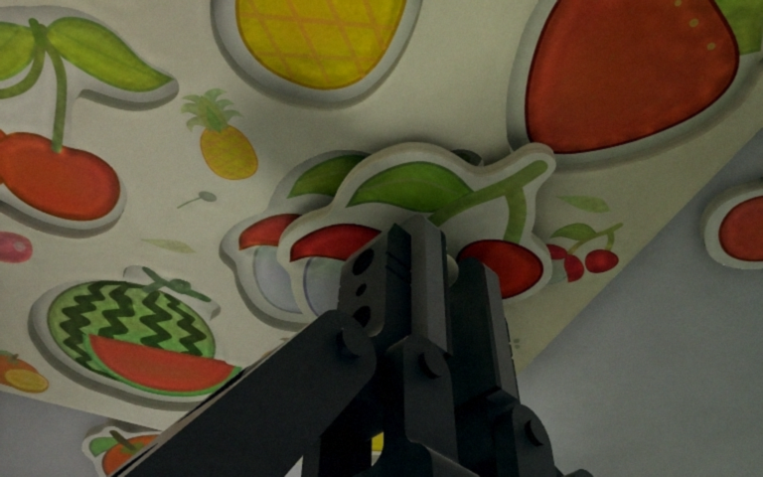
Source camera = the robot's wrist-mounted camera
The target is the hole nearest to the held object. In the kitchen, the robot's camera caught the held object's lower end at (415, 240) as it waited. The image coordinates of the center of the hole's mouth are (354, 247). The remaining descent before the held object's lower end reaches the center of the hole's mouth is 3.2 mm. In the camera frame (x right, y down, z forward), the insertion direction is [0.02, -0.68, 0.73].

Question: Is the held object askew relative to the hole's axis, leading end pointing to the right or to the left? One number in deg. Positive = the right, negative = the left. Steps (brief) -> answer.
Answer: Leading end at (415, 240)
10 mm back along its center line: (415, 270)
If it were straight, that would be at (416, 270)
The difference has a component of 0.9 px to the left
At about 4.34 px/mm, that's 0.9 / 4.34 = 0.2 mm
Its rear end leans asin(0.2 / 10) = 1° that way, so its leading end points to the right
Answer: 1
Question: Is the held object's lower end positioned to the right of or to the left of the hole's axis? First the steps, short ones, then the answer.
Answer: Leading end at (415, 240), hole at (354, 247)
Gap along the axis ≈ 3.2 mm
Pushed straight in, it lands at (415, 232)
Its miss has a component of 60.4 px to the right
Scale that way ≈ 4.05 px/mm
Offset = 60.4 / 4.05 = 14.9 mm
Answer: Right
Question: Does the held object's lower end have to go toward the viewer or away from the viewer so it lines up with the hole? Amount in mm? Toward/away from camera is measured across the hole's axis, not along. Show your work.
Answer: Leading end at (415, 240), hole at (354, 247)
Gap along the axis ≈ 3.2 mm
Pushed straight in, it lands at (415, 232)
Its miss has a component of 16.8 px toward the viewer
Scale that way ≈ 2.96 px/mm
Offset = 16.8 / 2.96 = 5.7 mm
Answer: Away, 5.7 mm
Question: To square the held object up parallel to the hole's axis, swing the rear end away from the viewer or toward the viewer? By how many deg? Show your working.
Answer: If it were straight, the held object would be seen about 43° from end-on
It's seen about 43° from end-on
Its rear end leans 43 - 43 = 0°
Answer: 0 degrees
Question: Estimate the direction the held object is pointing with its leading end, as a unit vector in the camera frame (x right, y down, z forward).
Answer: [0.04, -0.68, 0.73]
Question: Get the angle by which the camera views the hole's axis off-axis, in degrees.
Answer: 44 degrees
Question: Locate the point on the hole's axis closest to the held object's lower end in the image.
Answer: (354, 256)
